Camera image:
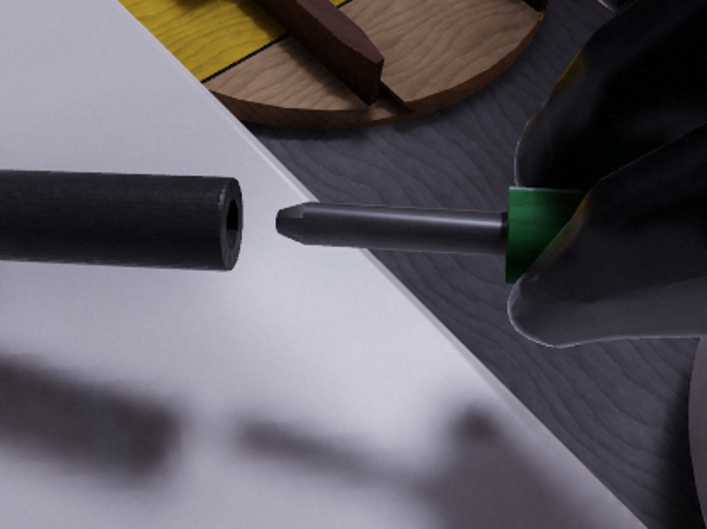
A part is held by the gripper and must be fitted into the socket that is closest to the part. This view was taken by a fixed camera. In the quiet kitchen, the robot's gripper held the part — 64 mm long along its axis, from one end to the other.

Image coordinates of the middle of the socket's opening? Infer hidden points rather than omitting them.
(232,224)

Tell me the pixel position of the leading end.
(277,221)

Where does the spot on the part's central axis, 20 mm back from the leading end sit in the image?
(394,227)

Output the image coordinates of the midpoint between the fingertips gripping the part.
(542,244)

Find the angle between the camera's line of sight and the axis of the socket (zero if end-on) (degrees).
76.1

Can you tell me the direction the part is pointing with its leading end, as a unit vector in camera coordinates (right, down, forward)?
[-0.99, -0.04, 0.16]

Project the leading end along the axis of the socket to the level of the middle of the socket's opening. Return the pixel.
(240,219)

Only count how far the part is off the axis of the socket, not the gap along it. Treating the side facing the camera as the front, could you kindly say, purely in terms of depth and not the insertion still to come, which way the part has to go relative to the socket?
Toward the front

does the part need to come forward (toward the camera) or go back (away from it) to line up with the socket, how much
forward, 5.7 mm

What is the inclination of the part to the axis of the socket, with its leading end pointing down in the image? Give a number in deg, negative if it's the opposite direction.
-0.9

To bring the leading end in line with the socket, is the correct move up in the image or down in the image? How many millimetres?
0.8 mm down

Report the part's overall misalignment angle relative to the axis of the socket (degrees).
1.0
